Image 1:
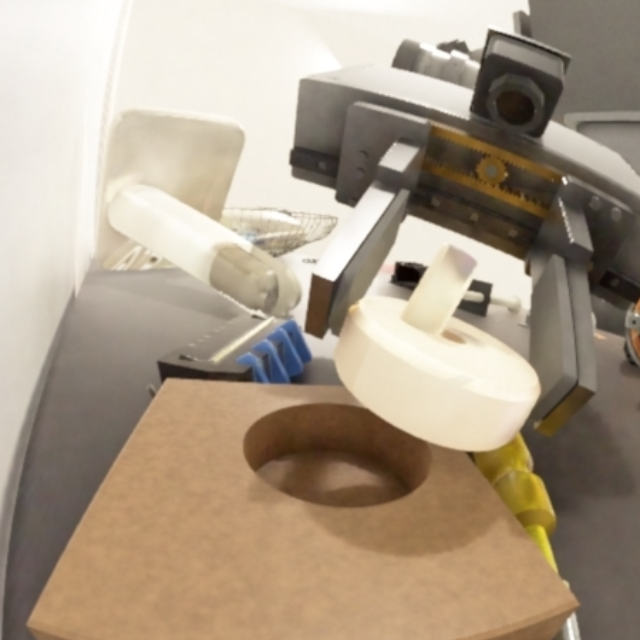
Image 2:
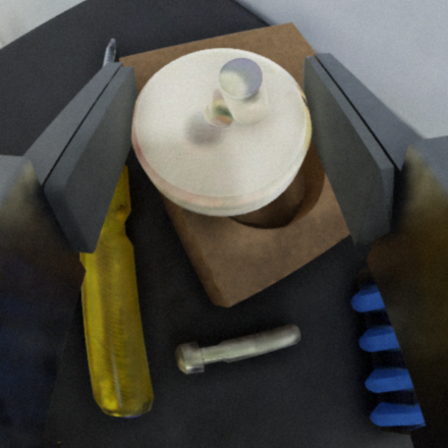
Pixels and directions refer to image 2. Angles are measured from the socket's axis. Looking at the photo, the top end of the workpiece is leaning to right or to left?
left
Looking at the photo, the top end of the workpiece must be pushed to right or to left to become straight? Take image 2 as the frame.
right
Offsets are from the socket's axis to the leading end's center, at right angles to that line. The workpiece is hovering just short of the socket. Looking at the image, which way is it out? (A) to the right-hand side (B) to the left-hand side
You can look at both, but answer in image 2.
B
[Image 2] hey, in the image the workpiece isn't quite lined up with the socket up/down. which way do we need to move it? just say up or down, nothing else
up
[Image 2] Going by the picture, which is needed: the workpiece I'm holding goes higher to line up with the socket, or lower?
higher
